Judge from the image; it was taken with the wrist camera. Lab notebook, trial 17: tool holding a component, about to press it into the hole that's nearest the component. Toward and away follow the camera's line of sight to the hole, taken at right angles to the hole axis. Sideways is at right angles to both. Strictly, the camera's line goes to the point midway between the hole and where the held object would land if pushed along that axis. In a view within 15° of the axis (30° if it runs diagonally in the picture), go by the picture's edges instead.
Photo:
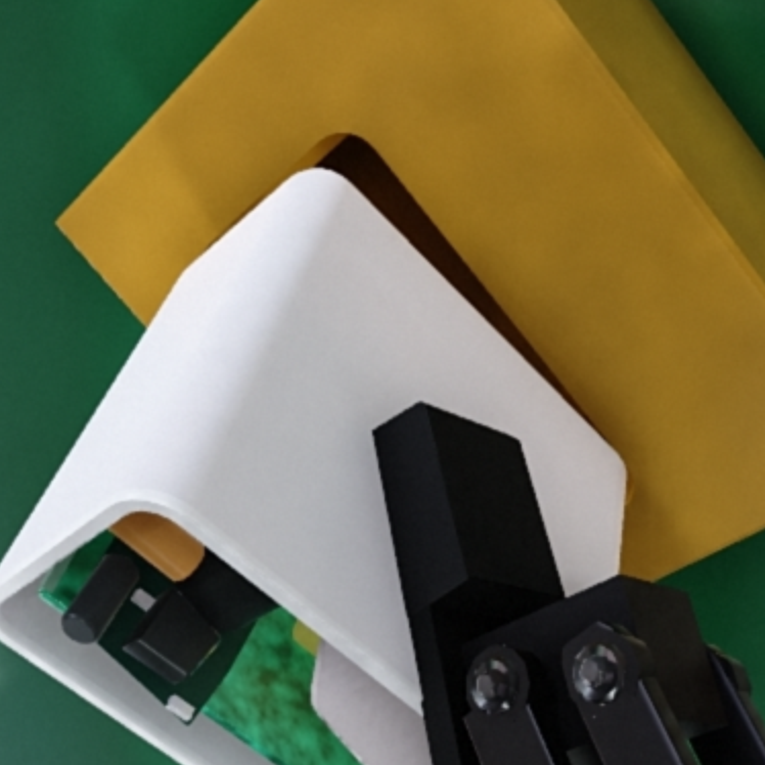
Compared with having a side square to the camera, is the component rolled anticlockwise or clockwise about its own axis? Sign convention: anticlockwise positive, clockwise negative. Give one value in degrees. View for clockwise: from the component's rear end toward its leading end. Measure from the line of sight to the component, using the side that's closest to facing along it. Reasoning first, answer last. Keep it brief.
Across its leading end, its midline runs from (240, 219) to (554, 516)
Square to the camera, that would run from (191, 308) to (625, 448)
So it's rolled about 32° clockwise
=> -32

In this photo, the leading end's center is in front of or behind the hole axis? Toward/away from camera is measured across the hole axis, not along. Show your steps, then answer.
Leading end at (409, 379), hole at (413, 376)
Gap along the axis ≈ 7.1 mm
Pushed straight in, it lands at (427, 356)
Its miss has a component of 24.3 px toward the viewer
Scale that way ≈ 6.27 px/mm
Offset = 24.3 / 6.27 = 3.9 mm
=> in front

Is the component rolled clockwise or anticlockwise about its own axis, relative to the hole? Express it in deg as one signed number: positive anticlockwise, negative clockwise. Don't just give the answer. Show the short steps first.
Across its leading end, its midline runs from (240, 219) to (554, 516)
Matched to the hole, that would run from (237, 221) to (557, 514)
So it's rolled about 1° clockwise
=> -1

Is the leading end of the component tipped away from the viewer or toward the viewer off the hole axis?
toward
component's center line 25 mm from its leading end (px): (366, 512)
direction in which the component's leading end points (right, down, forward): [0.20, -0.66, 0.72]
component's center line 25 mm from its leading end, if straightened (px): (333, 473)
